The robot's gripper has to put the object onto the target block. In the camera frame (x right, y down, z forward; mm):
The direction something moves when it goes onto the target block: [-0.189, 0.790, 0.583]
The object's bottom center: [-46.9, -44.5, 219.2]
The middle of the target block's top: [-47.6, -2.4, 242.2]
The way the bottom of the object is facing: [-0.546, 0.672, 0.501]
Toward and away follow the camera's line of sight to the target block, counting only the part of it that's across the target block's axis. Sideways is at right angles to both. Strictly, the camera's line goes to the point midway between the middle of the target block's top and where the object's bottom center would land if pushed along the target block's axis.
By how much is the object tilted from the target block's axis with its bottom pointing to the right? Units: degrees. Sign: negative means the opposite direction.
-22

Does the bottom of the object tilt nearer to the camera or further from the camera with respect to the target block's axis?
further

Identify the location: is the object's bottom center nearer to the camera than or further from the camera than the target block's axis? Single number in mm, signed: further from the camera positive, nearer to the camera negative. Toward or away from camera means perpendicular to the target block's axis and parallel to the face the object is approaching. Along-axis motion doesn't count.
+7.5

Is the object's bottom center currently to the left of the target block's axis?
yes
